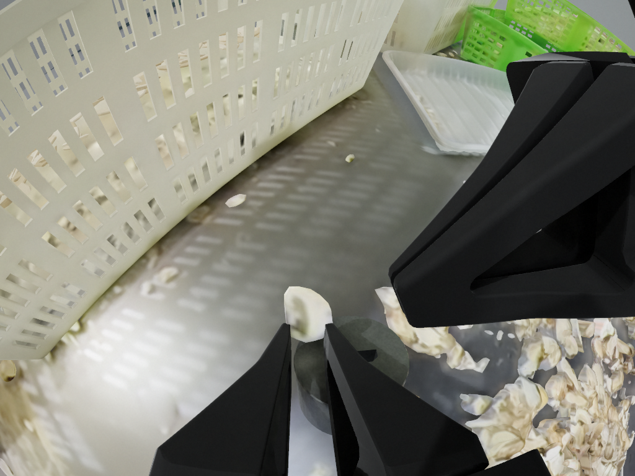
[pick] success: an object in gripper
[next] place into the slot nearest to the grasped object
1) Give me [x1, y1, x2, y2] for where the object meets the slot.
[200, 180, 430, 410]
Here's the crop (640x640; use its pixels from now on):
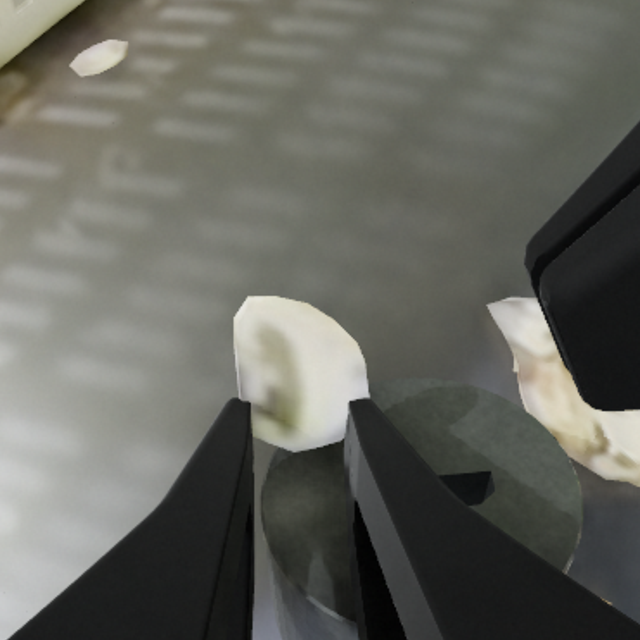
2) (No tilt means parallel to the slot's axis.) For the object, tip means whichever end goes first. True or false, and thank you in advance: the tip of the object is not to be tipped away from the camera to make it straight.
True
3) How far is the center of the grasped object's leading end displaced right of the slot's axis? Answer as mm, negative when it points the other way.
-16.6
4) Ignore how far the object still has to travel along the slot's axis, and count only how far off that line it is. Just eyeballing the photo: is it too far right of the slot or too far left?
It's too far left.
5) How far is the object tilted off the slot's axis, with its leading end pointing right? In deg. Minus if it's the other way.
7
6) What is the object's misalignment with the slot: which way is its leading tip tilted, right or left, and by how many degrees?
Right, 7 degrees
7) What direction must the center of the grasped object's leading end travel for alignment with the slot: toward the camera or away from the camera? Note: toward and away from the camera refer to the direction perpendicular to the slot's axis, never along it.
Toward
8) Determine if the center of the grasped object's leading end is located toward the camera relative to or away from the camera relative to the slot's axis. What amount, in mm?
Away, 2.4 mm
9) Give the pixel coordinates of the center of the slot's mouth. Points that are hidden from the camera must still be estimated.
(424,493)
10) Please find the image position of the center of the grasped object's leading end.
(314,445)
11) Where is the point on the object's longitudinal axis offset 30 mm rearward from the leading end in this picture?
(280,304)
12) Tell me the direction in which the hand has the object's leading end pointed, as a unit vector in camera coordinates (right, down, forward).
[0.12, 0.82, 0.57]
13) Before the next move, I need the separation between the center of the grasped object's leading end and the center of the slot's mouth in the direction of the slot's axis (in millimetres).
7.9 mm
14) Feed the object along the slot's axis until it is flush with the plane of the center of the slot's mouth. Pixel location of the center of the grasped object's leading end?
(315,475)
